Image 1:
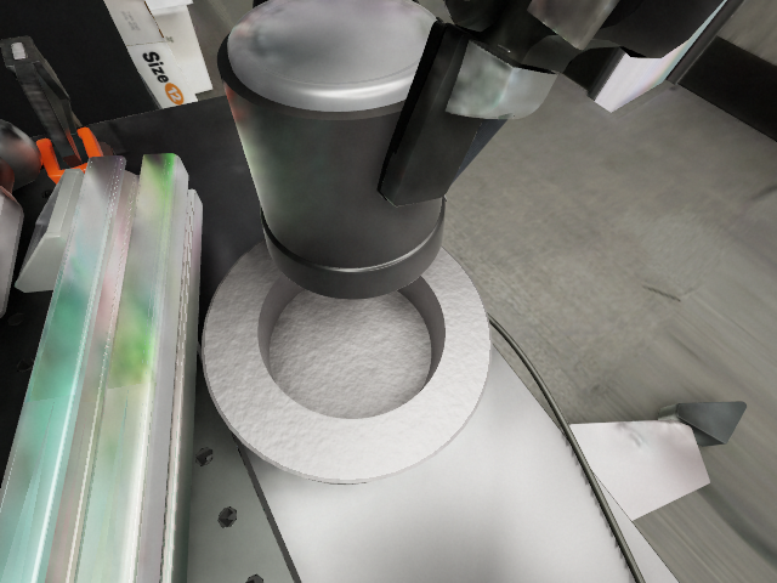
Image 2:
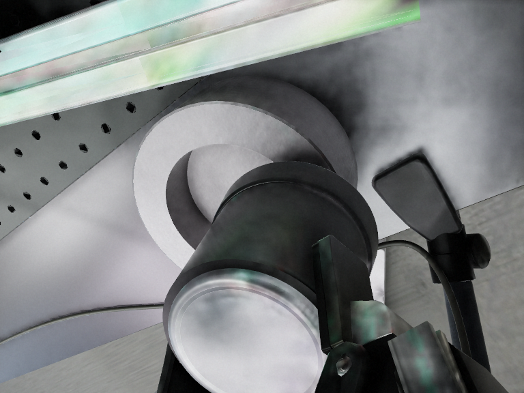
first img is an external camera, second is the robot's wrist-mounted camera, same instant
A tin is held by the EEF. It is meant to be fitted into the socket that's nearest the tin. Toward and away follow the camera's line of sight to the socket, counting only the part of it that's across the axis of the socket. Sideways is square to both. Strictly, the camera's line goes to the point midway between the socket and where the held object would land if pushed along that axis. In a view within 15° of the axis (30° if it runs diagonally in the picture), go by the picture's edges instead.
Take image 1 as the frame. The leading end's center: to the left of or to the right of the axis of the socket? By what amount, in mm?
left, 2 mm

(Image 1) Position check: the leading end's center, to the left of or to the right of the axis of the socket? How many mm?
left, 2 mm

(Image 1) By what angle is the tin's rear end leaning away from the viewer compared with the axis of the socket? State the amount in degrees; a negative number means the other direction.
+1

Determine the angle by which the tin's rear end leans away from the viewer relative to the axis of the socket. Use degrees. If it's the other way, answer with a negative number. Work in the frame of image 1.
+1

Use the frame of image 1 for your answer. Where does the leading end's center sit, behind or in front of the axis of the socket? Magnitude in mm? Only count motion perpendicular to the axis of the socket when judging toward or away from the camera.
behind, 37 mm

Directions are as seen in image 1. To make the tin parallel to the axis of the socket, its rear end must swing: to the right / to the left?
right
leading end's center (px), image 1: (355, 224)
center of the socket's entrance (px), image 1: (354, 321)
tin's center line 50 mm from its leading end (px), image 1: (345, 113)
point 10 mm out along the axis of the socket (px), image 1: (355, 311)
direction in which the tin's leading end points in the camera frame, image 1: [-0.02, 0.51, 0.86]
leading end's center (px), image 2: (294, 237)
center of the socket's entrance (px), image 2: (233, 212)
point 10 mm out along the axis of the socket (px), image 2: (226, 222)
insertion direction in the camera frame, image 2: [0.29, -0.49, 0.82]
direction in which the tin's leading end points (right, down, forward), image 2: [0.27, -0.41, 0.87]
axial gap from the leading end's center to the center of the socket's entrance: 18 mm
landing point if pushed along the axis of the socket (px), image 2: (302, 216)
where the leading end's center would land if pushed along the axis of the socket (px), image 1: (354, 249)

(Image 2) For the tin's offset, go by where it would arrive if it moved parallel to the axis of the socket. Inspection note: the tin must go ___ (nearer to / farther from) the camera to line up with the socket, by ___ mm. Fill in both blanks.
Farther from, 19 mm

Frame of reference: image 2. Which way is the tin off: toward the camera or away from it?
Toward the camera, 19 mm.
